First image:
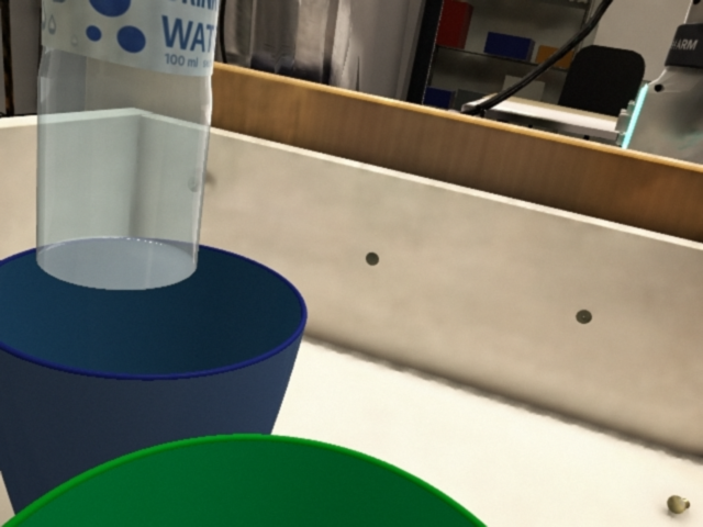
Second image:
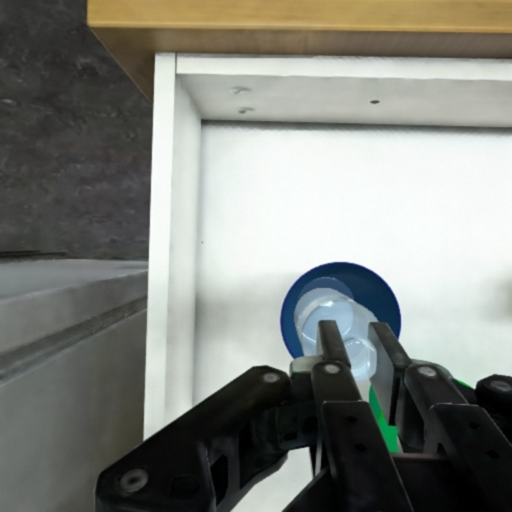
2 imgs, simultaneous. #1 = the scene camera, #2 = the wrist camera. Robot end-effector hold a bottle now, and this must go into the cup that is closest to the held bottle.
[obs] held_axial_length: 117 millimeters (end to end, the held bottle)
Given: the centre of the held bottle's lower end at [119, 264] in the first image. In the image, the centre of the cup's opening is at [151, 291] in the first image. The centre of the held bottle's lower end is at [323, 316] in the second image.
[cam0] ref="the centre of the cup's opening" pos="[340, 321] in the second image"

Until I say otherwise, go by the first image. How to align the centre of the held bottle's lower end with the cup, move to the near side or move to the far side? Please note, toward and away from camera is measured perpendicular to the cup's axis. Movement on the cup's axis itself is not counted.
Near side

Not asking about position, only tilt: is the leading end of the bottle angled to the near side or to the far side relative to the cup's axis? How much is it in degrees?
Near side, 1°

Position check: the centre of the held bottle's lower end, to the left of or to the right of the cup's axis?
Left

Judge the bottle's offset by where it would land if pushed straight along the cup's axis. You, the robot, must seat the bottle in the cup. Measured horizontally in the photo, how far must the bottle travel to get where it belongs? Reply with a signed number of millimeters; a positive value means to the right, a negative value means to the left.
+7.7 mm

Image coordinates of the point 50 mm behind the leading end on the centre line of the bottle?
[130, 58]

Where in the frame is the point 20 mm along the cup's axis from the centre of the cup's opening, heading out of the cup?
[156, 214]

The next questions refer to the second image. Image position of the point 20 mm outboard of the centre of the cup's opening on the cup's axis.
[345, 327]

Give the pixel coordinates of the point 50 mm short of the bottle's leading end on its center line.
[333, 330]

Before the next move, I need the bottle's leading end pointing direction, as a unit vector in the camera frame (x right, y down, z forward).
[0.05, 0.00, 1.00]

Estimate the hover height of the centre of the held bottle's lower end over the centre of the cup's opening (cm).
0.31 cm

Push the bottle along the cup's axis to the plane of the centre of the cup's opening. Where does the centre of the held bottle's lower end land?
[322, 316]

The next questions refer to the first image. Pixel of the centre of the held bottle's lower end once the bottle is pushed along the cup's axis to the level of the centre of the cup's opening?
[119, 275]

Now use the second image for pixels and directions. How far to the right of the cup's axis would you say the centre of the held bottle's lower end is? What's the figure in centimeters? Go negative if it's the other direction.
-1.14
